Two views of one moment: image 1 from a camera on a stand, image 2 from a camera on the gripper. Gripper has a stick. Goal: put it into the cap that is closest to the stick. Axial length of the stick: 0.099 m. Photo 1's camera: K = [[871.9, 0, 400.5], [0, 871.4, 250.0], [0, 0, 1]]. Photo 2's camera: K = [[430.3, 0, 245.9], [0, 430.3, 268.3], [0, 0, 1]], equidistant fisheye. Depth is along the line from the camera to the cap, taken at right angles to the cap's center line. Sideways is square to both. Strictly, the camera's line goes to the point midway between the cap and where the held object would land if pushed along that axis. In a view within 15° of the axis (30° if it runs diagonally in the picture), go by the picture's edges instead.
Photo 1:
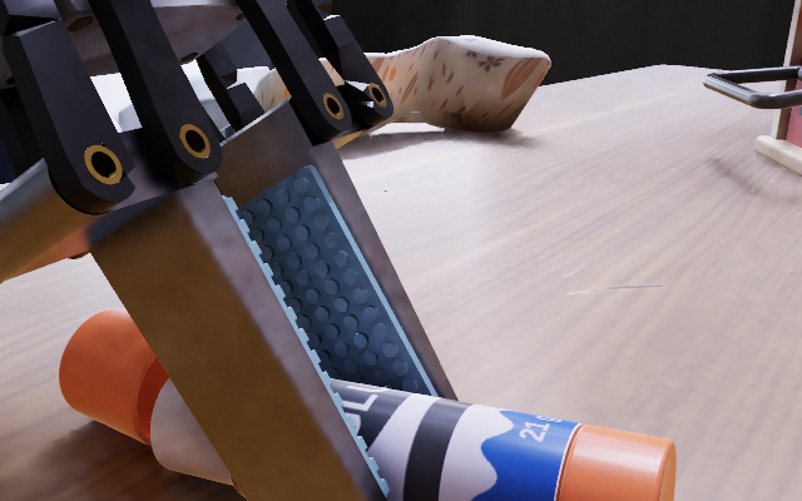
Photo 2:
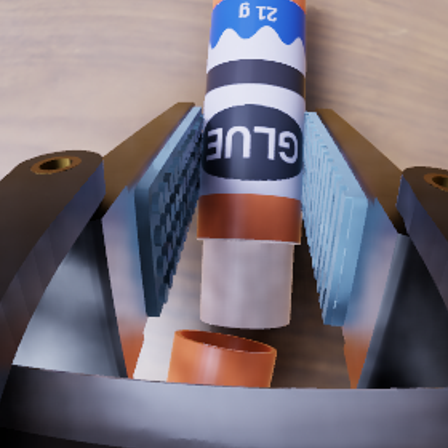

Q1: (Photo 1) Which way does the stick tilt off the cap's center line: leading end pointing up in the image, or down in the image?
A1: Down
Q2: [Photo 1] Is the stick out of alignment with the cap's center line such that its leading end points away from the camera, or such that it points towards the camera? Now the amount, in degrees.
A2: 4° towards
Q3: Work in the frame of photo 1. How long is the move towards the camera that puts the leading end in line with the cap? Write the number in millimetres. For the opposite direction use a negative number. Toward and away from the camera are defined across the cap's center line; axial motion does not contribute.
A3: -1
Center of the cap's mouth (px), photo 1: (179, 390)
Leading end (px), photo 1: (186, 416)
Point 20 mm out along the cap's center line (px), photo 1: (248, 418)
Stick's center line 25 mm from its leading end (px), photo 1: (286, 437)
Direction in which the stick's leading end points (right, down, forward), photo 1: [-0.91, -0.10, 0.41]
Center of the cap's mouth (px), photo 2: (226, 341)
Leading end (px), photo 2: (244, 320)
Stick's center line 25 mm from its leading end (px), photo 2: (249, 222)
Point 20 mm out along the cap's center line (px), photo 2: (240, 262)
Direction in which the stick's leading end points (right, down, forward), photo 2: [-0.05, 1.00, 0.05]
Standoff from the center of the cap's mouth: 6 mm
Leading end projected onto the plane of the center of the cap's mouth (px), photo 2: (240, 342)
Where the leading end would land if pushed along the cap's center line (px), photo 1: (167, 408)
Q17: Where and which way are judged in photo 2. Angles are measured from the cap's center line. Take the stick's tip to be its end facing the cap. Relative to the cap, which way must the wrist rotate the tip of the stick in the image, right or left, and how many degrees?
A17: Left, 8 degrees
